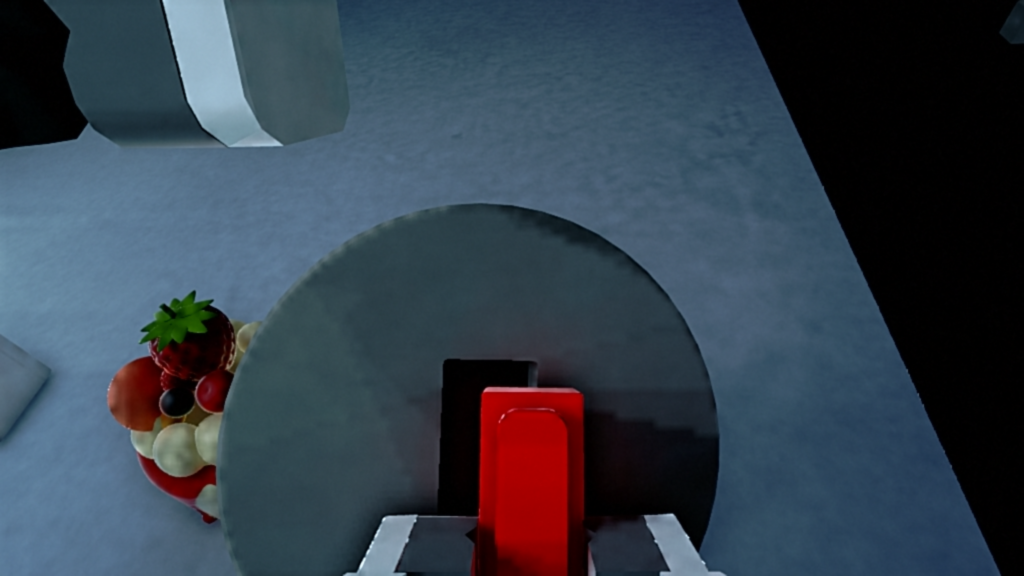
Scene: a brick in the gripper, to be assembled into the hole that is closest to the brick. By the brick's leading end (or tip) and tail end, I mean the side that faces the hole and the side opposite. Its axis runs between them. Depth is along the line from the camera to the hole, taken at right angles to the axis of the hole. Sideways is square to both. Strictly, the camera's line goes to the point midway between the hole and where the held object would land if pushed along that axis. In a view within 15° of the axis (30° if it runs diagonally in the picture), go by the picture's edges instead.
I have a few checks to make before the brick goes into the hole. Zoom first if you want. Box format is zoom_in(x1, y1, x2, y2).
zoom_in(330, 256, 650, 576)
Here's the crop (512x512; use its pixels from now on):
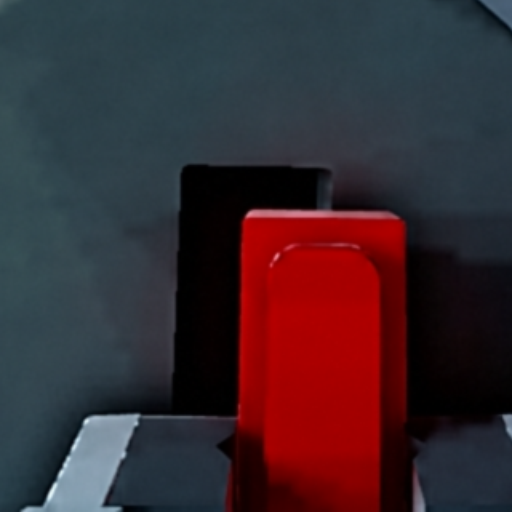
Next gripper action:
Swing the brick's tail end 6.3° right and 8.6° away from the camera, pivoting on its leading end. Move the brick 3.6 mm left and 7.2 mm toward the camera. Then guide it straight in.
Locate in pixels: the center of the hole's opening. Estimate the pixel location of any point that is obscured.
(253, 315)
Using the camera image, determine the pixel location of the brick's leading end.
(319, 361)
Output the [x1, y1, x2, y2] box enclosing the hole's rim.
[169, 165, 332, 471]
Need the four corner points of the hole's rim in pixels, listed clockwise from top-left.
(181, 165), (332, 168), (324, 465), (169, 471)
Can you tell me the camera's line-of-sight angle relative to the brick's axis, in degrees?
12.8
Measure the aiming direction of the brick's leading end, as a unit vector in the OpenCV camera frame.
[0.00, 0.13, 0.99]
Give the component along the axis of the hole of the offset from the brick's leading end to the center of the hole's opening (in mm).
2.7
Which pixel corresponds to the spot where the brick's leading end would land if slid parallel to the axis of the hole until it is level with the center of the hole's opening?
(314, 353)
